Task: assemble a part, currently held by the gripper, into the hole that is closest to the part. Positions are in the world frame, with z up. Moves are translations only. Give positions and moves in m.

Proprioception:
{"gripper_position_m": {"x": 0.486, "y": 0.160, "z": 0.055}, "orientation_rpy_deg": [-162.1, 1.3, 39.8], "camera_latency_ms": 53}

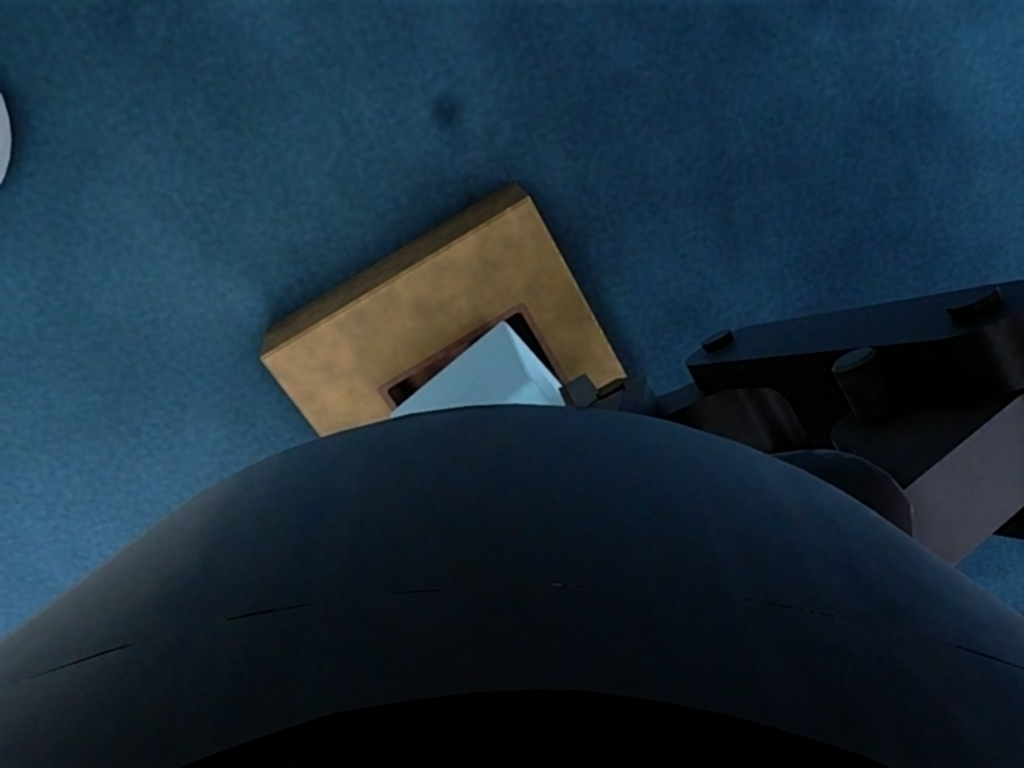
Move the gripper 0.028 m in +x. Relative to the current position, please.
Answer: {"x": 0.028, "y": 0.000, "z": 0.000}

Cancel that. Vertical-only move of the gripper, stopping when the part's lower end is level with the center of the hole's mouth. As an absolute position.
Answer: {"x": 0.486, "y": 0.160, "z": 0.051}
